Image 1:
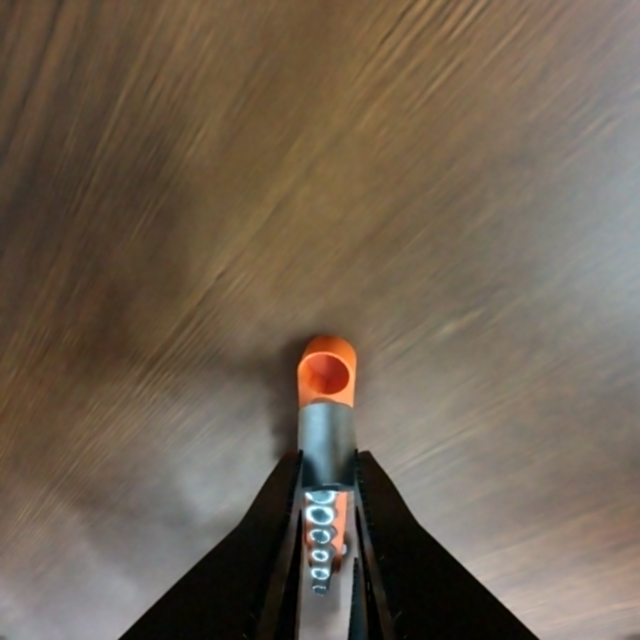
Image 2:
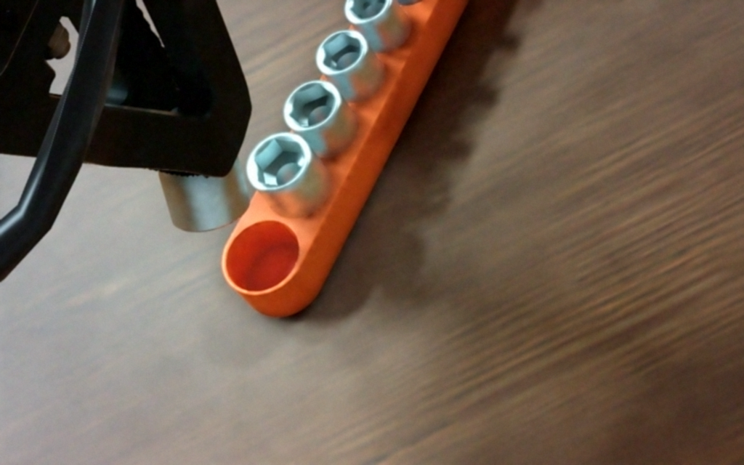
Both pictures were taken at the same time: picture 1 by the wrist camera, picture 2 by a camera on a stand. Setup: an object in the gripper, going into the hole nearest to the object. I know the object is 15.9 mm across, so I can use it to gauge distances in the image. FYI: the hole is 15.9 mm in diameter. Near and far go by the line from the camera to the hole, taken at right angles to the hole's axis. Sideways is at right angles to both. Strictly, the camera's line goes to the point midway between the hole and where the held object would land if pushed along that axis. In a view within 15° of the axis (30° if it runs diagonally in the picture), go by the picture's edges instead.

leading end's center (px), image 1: (326, 410)
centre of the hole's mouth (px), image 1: (325, 374)
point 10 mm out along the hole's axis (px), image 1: (319, 393)
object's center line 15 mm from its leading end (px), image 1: (328, 466)
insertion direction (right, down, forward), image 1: [0.18, -0.44, 0.88]
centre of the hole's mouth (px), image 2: (262, 255)
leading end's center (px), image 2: (211, 213)
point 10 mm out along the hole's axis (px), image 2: (242, 233)
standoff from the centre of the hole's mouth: 18 mm
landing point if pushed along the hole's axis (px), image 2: (247, 253)
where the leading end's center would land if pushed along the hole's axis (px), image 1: (335, 374)
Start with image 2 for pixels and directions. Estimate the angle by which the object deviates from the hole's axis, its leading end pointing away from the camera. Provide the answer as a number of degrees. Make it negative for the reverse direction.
-23
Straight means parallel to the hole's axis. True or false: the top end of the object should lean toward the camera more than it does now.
True
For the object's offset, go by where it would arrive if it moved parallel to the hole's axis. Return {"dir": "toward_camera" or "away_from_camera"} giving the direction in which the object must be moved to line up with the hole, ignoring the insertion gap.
{"dir": "toward_camera"}
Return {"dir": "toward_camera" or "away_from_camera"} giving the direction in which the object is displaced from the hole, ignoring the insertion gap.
{"dir": "away_from_camera"}
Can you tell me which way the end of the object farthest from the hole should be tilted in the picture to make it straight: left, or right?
Left
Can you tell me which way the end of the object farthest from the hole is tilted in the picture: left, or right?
Right
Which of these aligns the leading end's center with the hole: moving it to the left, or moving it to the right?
right
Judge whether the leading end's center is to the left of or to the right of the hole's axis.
left
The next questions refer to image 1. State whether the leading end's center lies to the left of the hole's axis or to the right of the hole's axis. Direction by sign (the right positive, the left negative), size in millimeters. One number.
3
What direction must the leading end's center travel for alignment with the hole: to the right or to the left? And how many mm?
3 mm left
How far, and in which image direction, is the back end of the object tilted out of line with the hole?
16° to the right
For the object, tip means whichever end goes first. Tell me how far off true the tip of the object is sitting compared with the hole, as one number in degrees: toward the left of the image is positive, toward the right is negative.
16°
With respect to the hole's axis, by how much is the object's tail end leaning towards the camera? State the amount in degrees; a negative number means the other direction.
-29
